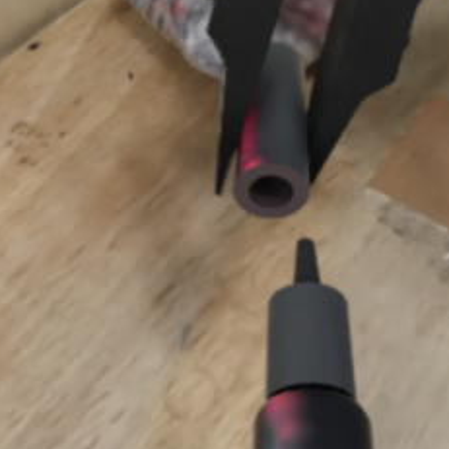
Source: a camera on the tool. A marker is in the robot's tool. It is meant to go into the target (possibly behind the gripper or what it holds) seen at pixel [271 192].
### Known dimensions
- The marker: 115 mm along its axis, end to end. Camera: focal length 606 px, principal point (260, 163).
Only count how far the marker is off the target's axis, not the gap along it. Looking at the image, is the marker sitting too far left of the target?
No

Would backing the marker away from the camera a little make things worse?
No

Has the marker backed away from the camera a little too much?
No

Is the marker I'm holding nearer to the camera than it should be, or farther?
It's nearer than it should be.
